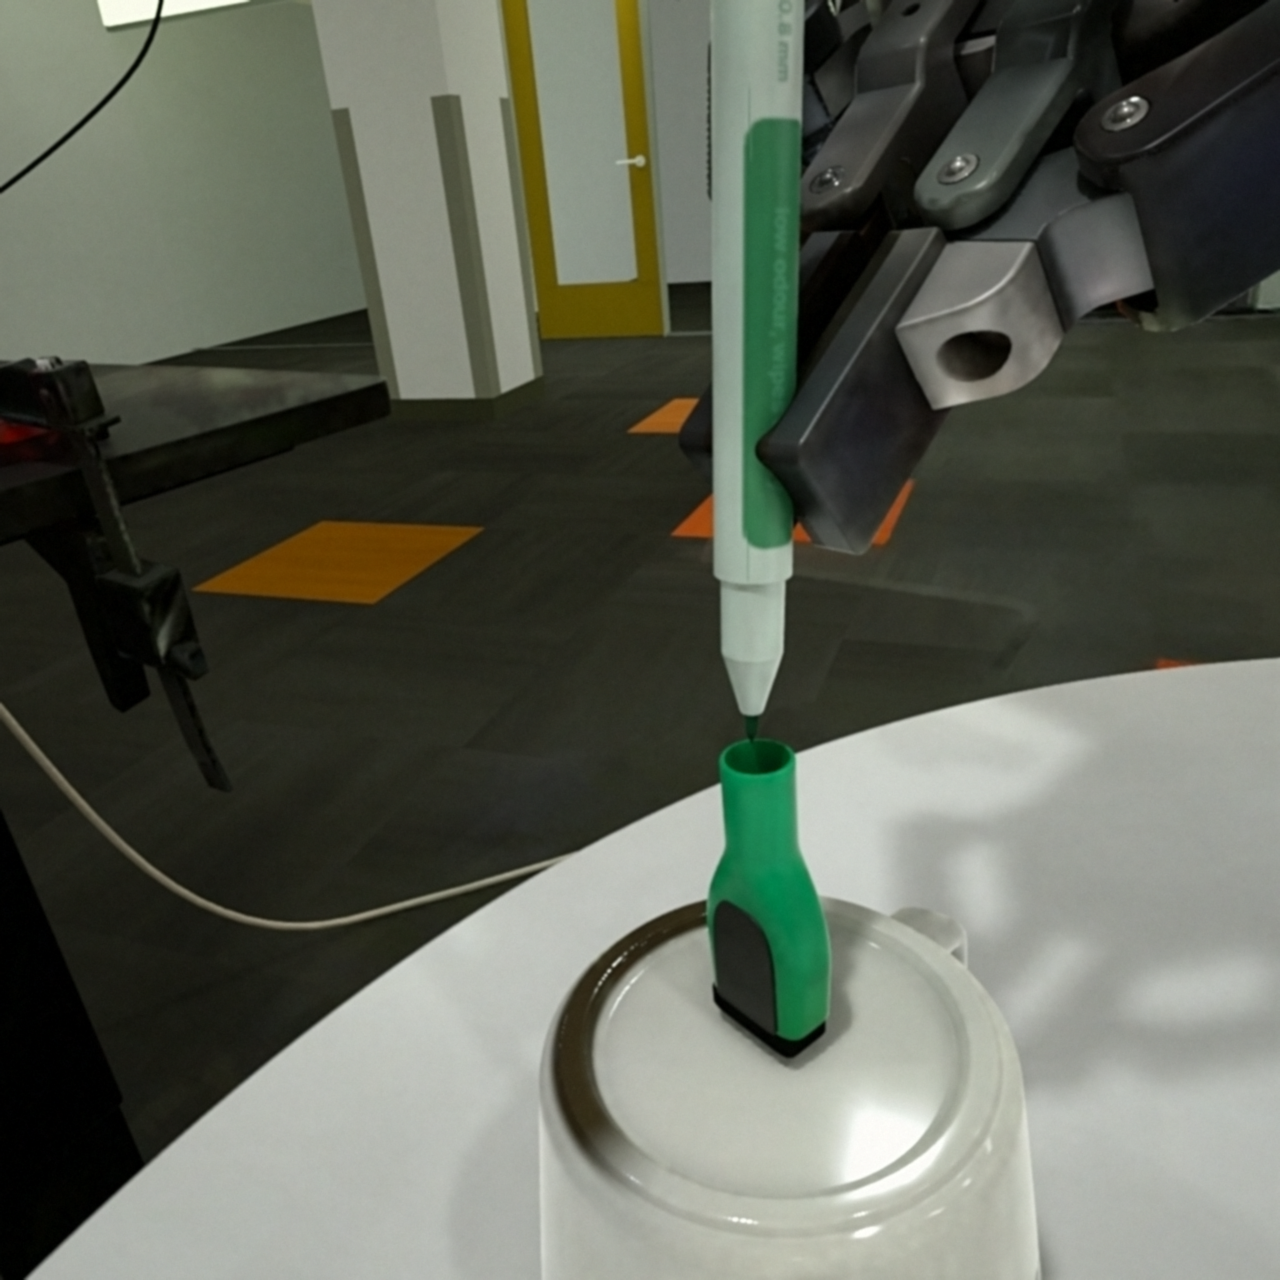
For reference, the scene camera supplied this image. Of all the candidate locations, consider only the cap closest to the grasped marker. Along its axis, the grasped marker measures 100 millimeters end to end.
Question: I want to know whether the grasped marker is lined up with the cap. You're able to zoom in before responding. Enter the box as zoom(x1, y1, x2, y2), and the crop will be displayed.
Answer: zoom(630, 550, 920, 840)
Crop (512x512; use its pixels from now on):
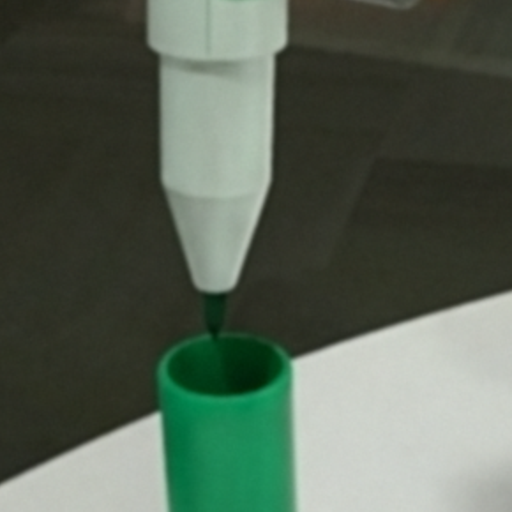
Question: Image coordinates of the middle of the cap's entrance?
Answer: [224, 365]
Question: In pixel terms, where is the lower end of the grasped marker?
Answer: [214, 342]
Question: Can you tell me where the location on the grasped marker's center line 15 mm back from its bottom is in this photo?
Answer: [215, 166]
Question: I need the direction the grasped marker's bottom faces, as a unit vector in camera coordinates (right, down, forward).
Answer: [0.03, 0.94, 0.34]
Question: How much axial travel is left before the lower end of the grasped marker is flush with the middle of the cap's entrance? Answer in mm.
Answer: 2 mm
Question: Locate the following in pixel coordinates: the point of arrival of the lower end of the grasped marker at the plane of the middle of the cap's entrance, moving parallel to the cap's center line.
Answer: [215, 362]
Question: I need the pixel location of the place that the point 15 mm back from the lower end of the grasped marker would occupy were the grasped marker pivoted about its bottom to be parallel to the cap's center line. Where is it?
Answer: [204, 172]
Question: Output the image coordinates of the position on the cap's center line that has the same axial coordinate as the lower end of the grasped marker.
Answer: [223, 345]
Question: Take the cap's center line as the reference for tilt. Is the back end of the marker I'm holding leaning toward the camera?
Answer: No.
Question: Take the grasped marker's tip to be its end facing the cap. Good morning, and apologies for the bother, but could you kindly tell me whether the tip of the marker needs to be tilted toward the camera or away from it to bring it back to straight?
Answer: Away
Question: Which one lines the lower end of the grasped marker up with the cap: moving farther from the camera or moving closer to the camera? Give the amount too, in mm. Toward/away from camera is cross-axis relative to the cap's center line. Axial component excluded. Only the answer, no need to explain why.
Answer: 1 mm closer
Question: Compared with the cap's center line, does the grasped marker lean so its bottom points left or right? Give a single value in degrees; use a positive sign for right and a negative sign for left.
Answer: -3
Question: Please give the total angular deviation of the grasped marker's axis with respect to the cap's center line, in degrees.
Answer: 5
